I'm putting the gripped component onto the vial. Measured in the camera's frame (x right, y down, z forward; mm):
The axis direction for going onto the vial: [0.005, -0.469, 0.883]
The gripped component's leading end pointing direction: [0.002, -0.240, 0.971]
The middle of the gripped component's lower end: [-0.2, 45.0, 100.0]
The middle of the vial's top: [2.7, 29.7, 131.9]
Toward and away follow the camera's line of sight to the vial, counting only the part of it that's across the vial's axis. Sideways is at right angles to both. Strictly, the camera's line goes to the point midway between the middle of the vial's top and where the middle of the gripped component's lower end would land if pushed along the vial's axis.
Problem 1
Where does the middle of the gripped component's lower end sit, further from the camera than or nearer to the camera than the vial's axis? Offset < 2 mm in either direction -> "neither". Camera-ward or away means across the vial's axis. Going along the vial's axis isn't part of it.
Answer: neither

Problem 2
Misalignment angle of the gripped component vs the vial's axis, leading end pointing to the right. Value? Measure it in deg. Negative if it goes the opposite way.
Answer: 0

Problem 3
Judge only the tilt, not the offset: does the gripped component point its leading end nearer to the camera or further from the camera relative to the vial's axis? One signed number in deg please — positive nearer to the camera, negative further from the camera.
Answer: -14

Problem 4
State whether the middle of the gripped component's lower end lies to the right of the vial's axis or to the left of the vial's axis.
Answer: Left
